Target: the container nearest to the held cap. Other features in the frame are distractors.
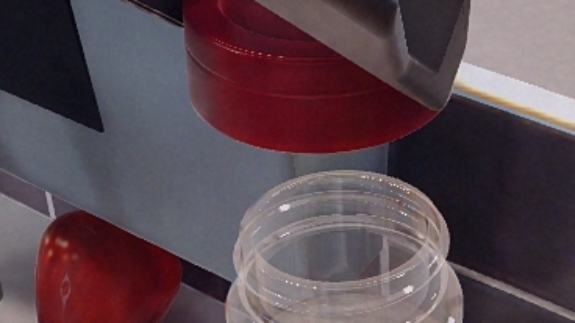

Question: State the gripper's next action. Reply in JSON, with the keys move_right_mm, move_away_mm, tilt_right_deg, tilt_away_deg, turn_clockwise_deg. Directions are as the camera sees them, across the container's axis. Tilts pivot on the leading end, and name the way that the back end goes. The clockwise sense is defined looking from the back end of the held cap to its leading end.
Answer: {"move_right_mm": 1.8, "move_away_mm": 0.0, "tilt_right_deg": -1, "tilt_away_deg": 0, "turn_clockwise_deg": 0}
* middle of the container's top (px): (339, 225)
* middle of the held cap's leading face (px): (321, 82)
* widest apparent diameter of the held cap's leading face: 264 px
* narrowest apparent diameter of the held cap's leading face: 134 px
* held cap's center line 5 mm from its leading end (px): (320, 56)
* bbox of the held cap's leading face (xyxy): [188, 20, 452, 155]
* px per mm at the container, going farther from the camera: 3.2
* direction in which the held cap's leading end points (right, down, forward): [0.01, 0.82, 0.57]
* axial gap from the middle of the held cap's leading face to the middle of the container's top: 30.1 mm
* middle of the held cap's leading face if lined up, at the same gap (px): (332, 82)
